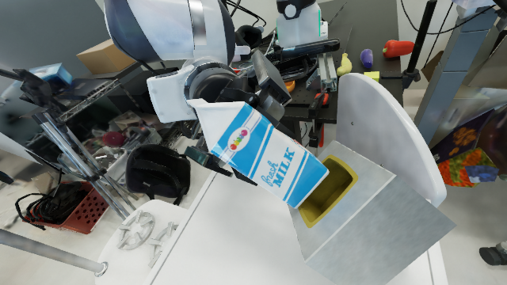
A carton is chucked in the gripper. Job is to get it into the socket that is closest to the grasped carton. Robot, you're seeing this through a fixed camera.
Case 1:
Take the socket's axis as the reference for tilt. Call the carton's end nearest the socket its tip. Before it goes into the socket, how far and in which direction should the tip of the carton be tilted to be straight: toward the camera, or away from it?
3° toward the camera
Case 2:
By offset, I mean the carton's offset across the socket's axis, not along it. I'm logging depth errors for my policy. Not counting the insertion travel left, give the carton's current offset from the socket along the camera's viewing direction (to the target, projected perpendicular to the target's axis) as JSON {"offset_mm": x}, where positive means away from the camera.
{"offset_mm": 19.9}
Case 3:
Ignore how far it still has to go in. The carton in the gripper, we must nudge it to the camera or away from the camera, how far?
To the camera, 19.9 mm.
